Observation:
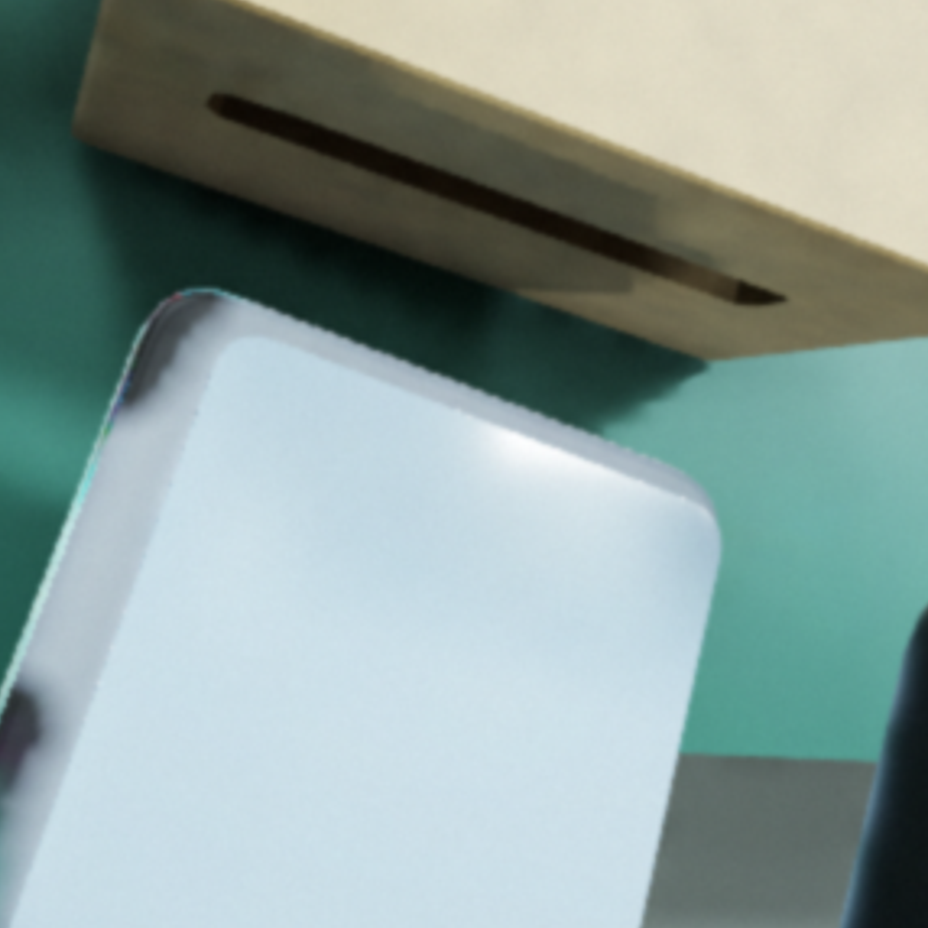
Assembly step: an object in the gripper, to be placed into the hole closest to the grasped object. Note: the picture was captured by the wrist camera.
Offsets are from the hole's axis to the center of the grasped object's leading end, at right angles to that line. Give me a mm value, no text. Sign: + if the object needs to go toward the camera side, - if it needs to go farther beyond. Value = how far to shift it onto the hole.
-4.1
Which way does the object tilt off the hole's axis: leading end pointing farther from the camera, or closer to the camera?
farther
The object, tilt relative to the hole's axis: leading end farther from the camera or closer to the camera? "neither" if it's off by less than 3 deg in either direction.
farther
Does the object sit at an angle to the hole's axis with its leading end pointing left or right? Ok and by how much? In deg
right, 1 deg
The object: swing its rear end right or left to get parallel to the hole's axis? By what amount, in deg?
right, 1 deg
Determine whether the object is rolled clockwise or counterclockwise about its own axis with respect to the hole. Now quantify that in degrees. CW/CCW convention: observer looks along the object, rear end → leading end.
0 deg
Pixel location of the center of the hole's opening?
(504, 207)
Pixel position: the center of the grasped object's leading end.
(456, 385)
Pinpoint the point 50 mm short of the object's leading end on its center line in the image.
(333, 800)
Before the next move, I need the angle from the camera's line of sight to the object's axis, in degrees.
75 deg
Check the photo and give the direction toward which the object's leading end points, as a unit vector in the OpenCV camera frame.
[0.28, -0.89, 0.35]
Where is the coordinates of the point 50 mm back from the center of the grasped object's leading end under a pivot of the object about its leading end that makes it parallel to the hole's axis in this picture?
(340, 796)
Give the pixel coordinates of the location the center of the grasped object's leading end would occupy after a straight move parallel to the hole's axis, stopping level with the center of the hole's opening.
(508, 199)
